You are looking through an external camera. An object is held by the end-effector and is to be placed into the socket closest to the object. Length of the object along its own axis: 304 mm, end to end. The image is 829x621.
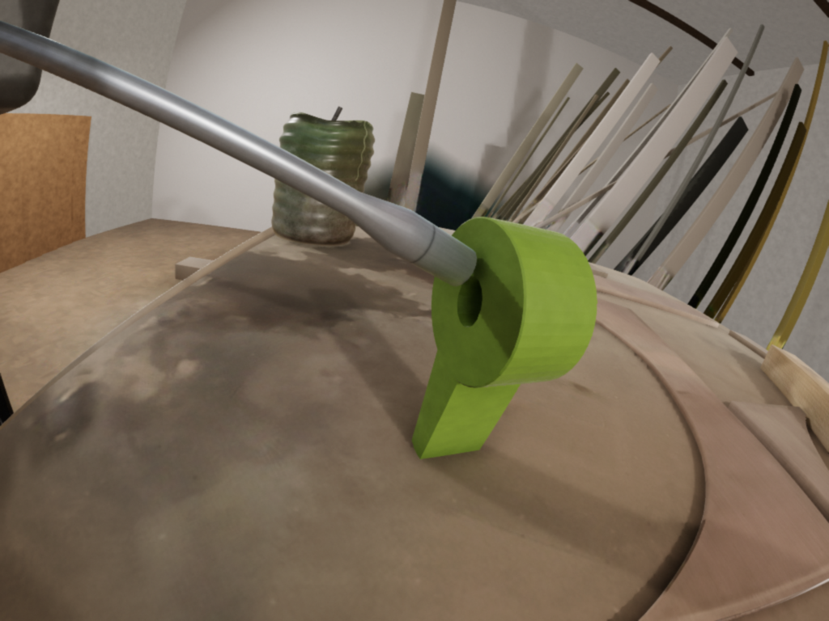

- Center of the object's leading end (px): (462, 267)
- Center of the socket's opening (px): (469, 301)
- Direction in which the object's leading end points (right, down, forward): [0.75, 0.31, 0.58]
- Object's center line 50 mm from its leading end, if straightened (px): (323, 255)
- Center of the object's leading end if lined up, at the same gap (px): (457, 301)
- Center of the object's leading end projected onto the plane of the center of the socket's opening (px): (474, 268)
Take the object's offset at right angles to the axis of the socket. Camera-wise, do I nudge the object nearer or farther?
farther
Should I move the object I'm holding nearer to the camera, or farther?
I should move it farther.
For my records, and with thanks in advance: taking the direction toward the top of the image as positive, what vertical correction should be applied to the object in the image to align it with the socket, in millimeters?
-12.3 mm
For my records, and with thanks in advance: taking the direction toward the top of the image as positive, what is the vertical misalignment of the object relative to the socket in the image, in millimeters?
+12.3 mm
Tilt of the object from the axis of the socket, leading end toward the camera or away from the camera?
Away
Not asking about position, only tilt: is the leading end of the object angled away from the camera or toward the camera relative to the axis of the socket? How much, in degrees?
Away, 12°
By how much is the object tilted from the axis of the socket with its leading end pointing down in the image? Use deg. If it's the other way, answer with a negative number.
17
